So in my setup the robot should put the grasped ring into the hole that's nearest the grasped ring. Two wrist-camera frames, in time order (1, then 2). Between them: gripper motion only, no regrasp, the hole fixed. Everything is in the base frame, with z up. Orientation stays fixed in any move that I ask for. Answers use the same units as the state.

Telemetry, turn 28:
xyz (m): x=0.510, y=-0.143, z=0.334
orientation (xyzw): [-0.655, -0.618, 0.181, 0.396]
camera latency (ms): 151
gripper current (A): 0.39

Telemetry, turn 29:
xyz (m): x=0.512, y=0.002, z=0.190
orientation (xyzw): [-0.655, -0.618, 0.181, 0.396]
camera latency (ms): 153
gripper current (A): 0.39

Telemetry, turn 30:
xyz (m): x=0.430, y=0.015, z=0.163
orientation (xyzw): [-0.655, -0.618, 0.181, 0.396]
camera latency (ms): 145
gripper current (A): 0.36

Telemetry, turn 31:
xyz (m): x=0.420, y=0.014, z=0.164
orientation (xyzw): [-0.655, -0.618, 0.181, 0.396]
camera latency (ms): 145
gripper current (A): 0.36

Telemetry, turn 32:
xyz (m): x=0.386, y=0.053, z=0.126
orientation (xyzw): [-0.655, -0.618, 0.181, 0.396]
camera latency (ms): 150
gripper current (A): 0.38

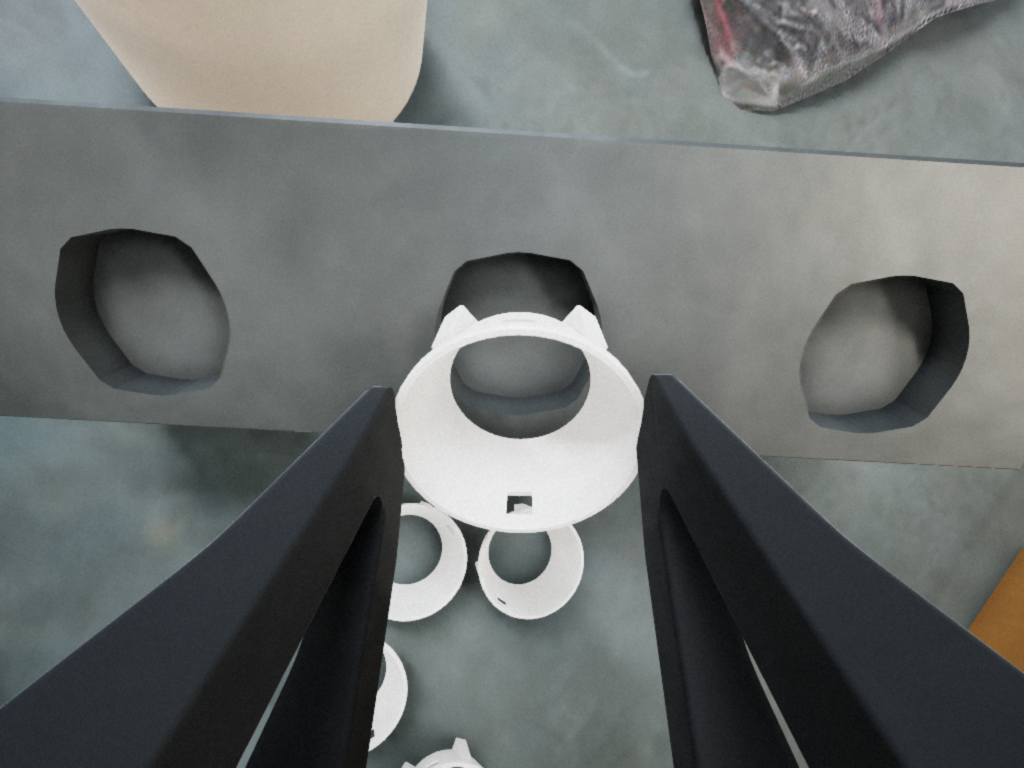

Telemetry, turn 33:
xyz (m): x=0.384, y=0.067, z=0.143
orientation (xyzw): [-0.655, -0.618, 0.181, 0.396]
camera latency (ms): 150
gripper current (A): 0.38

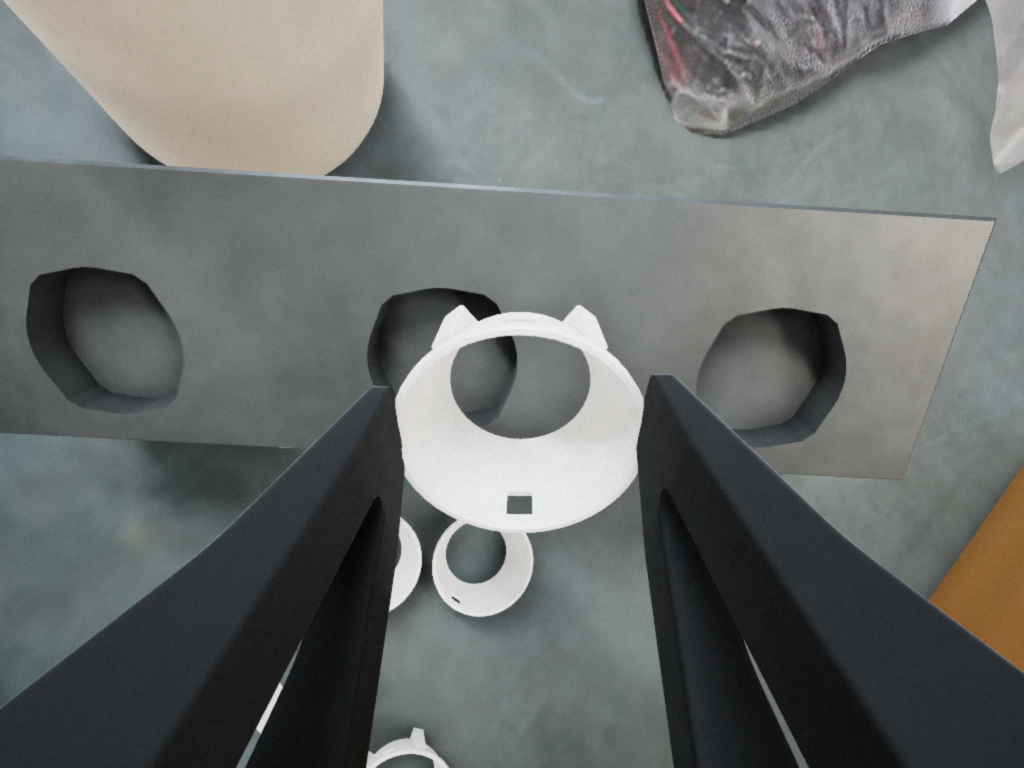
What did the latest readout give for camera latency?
150 ms

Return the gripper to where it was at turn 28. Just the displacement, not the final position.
x=0.126, y=-0.210, z=0.191

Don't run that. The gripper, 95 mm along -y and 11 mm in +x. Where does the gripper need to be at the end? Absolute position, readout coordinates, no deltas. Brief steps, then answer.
Now at x=0.384, y=0.067, z=0.143
Move by x=0.011, y=-0.095, z=0.000
x: 0.384 + 0.011 = 0.395
y: 0.067 - 0.095 = -0.028
z: 0.143 + 0.000 = 0.143
Answer: x=0.395, y=-0.028, z=0.143
